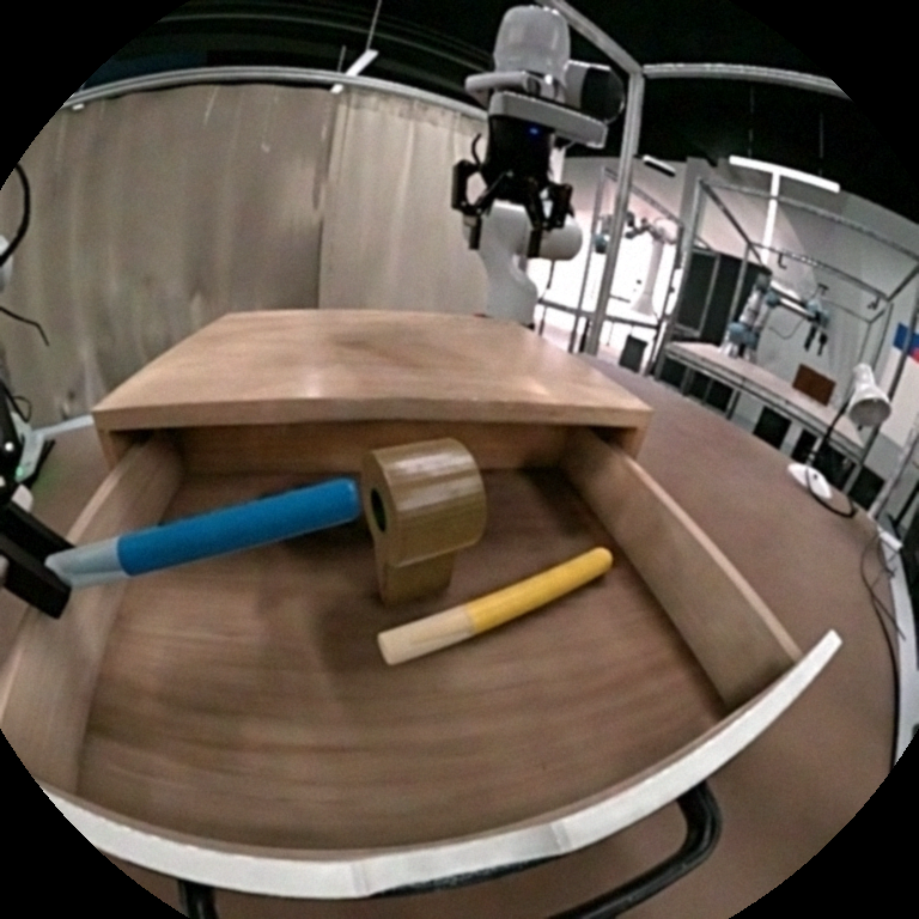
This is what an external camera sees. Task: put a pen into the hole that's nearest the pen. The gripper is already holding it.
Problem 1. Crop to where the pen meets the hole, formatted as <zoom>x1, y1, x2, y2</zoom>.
<zoom>220, 380, 450, 610</zoom>
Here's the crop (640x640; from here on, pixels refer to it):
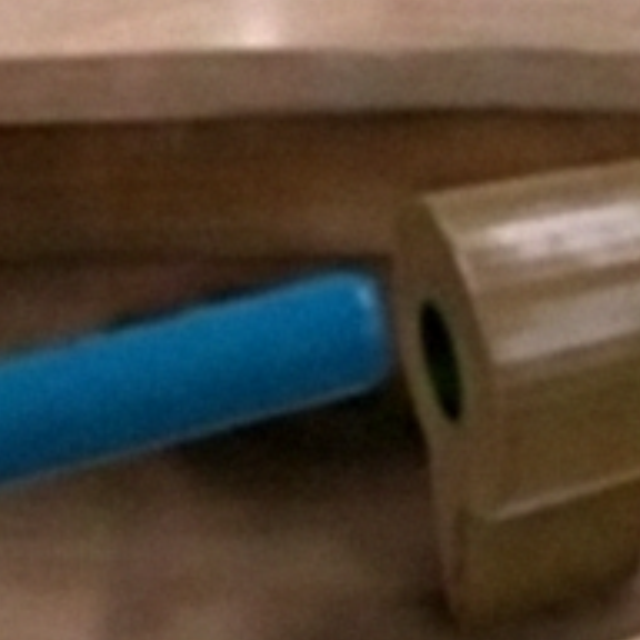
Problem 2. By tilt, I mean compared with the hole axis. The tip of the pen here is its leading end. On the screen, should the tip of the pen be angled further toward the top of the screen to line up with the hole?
No
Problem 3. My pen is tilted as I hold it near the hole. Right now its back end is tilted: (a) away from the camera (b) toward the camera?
a
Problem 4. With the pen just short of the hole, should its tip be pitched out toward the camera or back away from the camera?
Back away from the camera
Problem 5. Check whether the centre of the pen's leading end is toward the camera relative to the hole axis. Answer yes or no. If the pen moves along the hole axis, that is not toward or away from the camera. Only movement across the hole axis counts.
Yes
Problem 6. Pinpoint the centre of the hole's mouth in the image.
(439, 361)
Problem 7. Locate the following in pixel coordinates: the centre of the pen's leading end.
(382, 321)
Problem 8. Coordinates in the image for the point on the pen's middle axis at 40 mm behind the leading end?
(83, 399)
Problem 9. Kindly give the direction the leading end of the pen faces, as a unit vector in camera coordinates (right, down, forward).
[0.88, -0.23, 0.42]
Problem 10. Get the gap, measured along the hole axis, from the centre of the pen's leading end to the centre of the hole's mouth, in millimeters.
9.2 mm
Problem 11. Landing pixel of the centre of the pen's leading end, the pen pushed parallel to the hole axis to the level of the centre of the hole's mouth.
(449, 307)
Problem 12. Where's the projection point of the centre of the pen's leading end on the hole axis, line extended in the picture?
(377, 374)
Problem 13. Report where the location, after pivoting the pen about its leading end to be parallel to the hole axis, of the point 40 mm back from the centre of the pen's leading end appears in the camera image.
(76, 383)
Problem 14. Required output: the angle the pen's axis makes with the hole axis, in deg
5°
